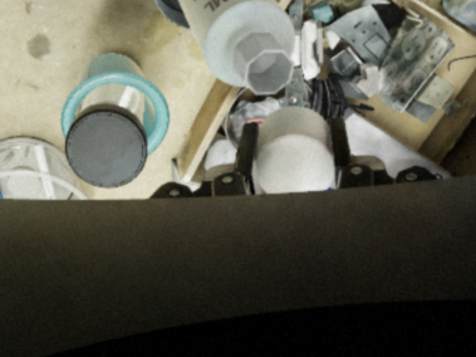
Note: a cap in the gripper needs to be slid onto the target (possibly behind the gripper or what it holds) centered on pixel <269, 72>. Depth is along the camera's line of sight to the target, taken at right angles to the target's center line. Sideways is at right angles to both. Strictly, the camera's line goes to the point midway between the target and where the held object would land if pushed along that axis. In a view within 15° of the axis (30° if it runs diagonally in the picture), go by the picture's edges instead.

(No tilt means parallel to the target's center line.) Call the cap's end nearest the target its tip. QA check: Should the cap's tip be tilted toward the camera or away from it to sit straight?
The tip should be tilted 19° toward the camera.

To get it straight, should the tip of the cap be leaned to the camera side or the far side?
Lean it 19° to the camera side.

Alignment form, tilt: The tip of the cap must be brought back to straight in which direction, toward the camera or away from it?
The tip must be brought back 19° toward the camera.

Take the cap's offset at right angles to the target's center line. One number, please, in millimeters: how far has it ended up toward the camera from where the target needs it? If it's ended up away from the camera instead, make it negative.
-8.7 mm

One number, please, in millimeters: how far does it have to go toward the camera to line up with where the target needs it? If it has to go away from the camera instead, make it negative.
+8.7 mm

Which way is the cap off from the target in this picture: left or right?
left

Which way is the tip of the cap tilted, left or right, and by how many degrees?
Right, 15 degrees

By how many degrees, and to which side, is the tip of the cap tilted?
15° to the right

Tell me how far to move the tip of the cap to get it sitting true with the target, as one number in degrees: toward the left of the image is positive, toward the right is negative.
15°
